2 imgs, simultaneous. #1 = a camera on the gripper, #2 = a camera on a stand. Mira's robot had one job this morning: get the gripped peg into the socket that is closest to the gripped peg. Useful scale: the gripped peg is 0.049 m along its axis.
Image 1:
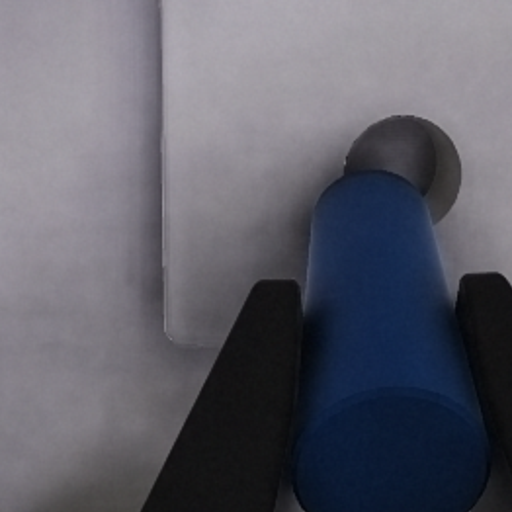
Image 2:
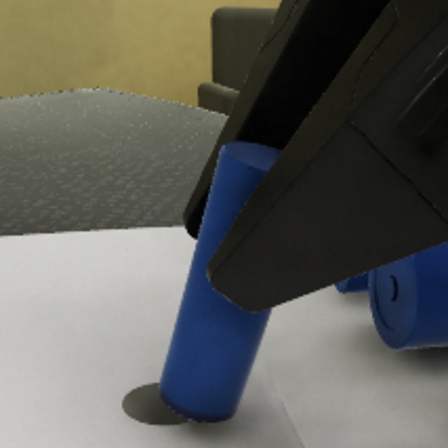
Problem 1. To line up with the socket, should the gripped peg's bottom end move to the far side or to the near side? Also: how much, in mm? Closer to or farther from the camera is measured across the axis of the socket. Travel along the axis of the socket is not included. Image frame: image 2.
Far side, 4.2 mm
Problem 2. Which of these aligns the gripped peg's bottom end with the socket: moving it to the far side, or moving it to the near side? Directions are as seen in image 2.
Far side
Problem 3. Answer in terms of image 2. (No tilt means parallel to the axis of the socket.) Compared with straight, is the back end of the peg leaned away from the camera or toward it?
Toward the camera
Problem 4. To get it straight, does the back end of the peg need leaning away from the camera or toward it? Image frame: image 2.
Away from the camera
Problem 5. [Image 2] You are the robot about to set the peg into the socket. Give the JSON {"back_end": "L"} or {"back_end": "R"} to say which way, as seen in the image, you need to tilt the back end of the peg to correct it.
{"back_end": "L"}
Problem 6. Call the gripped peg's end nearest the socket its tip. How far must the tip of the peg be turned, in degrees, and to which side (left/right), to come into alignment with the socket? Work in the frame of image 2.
13 degrees, right
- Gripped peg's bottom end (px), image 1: (371, 223)
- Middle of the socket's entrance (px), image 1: (403, 176)
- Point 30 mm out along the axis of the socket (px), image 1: (466, 218)
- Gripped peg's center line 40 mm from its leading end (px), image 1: (386, 404)
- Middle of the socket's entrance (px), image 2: (164, 402)
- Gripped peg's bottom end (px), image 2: (198, 397)
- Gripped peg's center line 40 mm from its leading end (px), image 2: (255, 207)
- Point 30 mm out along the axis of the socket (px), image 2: (162, 260)
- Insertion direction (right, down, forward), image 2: [0.03, 0.89, 0.45]
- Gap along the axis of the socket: 3.5 mm
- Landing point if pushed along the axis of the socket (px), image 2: (197, 413)
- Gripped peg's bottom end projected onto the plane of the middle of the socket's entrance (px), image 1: (366, 218)
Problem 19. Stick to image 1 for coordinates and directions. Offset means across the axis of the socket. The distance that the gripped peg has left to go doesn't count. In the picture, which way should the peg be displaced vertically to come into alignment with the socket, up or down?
Up
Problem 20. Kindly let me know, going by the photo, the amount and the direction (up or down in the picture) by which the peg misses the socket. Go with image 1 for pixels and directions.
Down, 5.7 mm
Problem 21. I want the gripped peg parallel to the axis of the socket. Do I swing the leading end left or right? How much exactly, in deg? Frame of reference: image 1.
Left, 8°
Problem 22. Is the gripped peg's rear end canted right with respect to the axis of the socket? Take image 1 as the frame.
No
